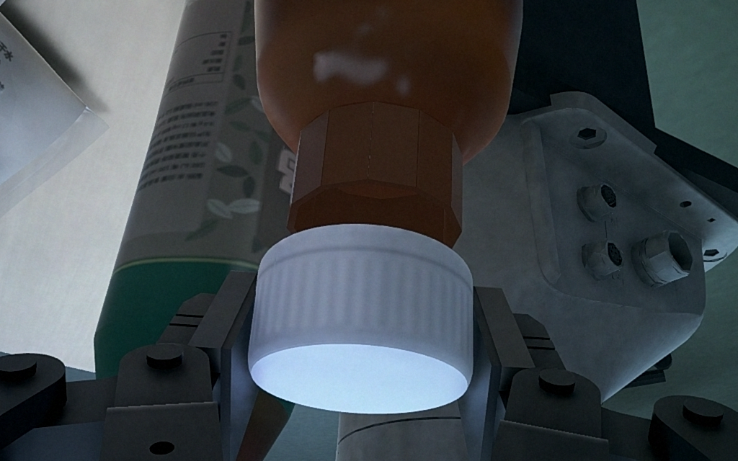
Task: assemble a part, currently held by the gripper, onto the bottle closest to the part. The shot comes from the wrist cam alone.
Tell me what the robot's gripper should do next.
Tilt the part's tail end 2.5° toward the camera, pivoting on its leading end. Move the part 0.8 mm right. Then push it straight on.

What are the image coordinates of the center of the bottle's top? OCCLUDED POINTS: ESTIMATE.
[373, 229]

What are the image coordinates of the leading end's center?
[365, 272]

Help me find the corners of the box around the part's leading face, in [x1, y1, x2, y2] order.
[260, 221, 471, 314]

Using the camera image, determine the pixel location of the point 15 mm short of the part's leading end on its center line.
[361, 350]

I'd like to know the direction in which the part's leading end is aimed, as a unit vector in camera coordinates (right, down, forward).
[0.05, -0.88, 0.48]

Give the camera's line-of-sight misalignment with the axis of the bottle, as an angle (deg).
58.8°

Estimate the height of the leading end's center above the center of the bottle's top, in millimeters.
9.4 mm

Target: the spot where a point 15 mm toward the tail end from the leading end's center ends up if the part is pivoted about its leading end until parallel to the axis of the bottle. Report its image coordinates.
[360, 349]

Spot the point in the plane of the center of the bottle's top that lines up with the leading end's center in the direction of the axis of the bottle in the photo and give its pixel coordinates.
[369, 228]
